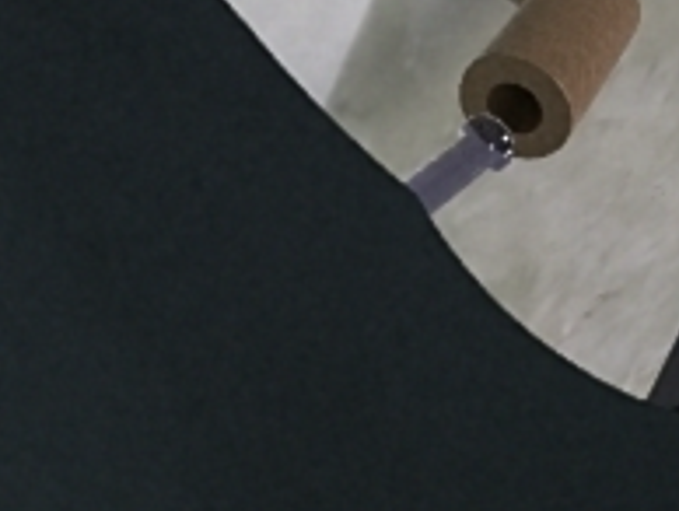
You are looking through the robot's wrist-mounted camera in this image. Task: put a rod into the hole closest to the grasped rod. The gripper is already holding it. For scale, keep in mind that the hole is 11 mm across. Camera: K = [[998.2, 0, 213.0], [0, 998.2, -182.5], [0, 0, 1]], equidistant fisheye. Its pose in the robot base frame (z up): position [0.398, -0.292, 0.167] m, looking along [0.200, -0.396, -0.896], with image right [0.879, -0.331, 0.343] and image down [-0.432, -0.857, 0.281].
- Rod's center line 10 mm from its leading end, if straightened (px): (465, 173)
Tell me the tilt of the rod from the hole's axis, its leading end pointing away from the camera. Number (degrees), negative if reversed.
-3
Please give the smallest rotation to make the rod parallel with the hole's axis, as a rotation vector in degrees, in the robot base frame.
[3, 10, 1]
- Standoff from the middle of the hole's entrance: 11.9 mm
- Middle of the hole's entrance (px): (514, 108)
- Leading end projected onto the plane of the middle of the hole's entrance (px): (522, 99)
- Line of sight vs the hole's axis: 42 deg
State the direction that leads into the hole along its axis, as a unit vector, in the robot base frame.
[0.83, -0.21, -0.51]
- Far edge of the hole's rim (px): (500, 127)
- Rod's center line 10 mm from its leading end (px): (456, 168)
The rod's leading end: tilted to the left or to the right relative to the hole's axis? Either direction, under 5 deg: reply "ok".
Right
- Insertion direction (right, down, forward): [0.63, -0.32, 0.71]
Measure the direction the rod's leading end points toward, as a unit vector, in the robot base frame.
[0.90, -0.25, -0.35]
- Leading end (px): (493, 138)
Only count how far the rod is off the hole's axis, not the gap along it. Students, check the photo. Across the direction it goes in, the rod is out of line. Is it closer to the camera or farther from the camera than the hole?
Closer
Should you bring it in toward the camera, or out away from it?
Out away from it
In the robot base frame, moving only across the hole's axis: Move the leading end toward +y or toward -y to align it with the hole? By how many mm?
2.2 mm -y
